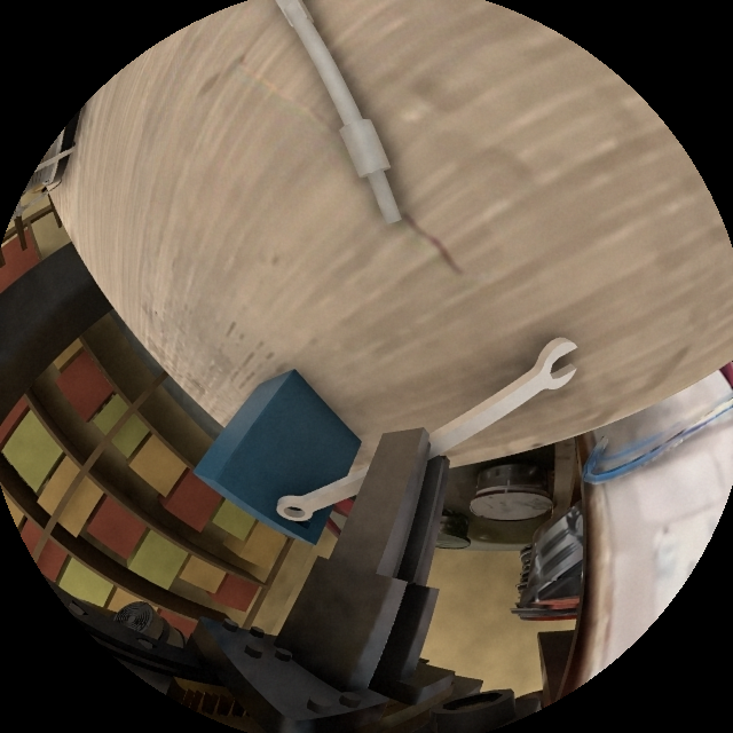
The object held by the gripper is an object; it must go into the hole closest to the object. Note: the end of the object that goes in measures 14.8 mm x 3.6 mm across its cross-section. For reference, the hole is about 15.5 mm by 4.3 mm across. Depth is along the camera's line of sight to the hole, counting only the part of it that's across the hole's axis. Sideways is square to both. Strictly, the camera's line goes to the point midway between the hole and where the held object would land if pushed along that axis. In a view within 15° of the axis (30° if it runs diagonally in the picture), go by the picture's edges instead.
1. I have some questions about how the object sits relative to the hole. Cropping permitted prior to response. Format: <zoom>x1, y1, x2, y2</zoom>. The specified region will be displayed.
<zoom>200, 430, 380, 610</zoom>
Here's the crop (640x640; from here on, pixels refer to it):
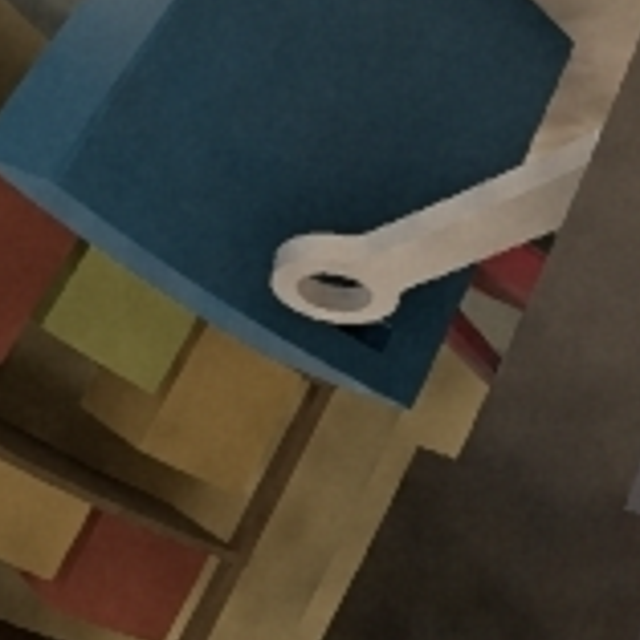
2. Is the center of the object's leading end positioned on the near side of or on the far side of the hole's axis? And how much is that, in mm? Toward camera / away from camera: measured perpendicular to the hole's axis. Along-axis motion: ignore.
near side, 11 mm
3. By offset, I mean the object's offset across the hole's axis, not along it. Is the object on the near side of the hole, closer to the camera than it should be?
Yes
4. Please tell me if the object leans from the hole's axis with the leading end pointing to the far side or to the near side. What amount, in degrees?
near side, 5.1°
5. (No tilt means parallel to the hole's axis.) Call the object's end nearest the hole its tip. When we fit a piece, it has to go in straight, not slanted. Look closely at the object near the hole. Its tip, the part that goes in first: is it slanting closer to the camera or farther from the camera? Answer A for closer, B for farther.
A
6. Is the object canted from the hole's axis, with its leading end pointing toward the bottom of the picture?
yes
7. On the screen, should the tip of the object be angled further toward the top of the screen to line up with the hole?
Yes
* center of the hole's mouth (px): (347, 316)
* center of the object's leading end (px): (294, 296)
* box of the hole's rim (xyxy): [298, 275, 394, 354]
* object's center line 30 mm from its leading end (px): (485, 220)
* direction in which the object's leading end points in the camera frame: [-0.81, 0.53, 0.23]
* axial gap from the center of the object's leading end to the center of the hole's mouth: 4 mm
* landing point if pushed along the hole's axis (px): (277, 291)
